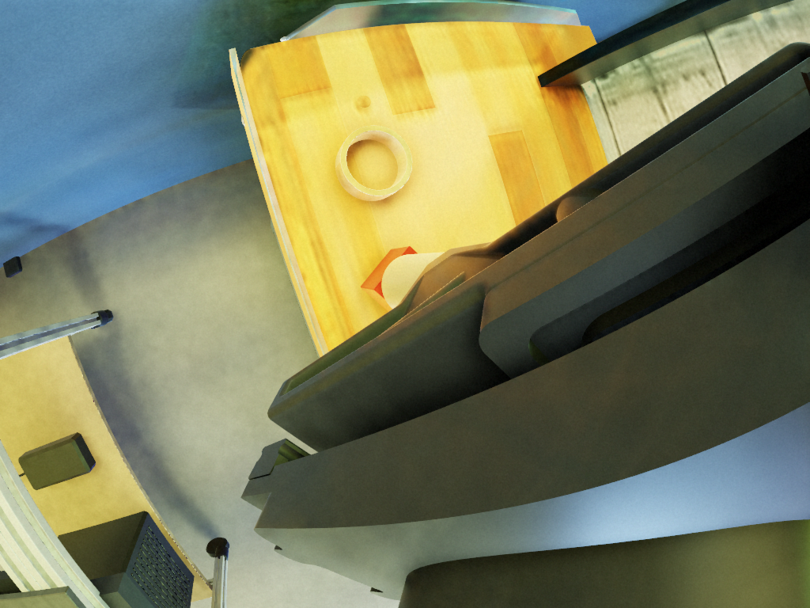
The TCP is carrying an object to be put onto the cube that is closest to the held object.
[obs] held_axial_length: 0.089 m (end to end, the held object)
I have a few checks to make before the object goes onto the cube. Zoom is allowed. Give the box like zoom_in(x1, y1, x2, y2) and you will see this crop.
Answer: zoom_in(330, 210, 500, 380)
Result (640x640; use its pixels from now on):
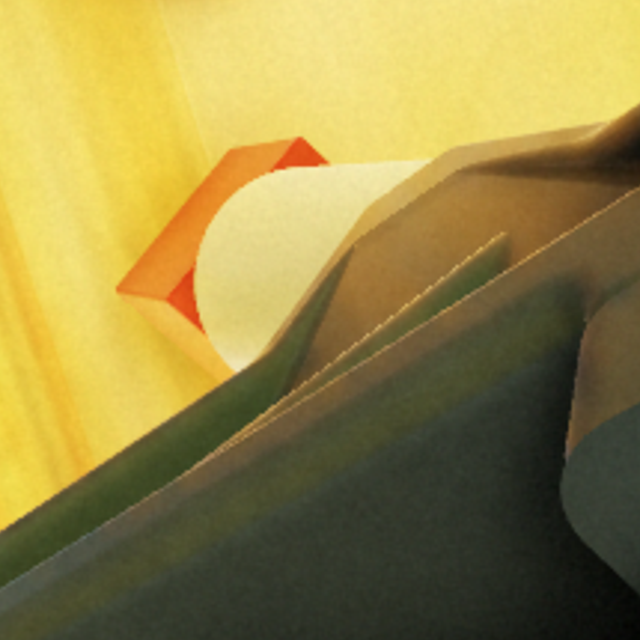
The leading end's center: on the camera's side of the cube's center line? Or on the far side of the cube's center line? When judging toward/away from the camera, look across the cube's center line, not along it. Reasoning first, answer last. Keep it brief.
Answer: Leading end at [300, 280], cube at [315, 288]
Gap along the axis ≈ 2.2 mm
Pushed straight on, it lands at [294, 280]
Its miss has a component of 20.9 px towards the camera
Scale that way ≈ 7.25 px/mm
Offset = 20.9 / 7.25 = 2.9 mm
Final answer: Camera's side
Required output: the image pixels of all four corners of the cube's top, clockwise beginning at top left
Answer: [302, 132], [455, 276], [327, 441], [164, 301]
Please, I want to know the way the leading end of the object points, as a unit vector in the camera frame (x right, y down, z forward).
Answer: [-0.34, -0.09, 0.94]
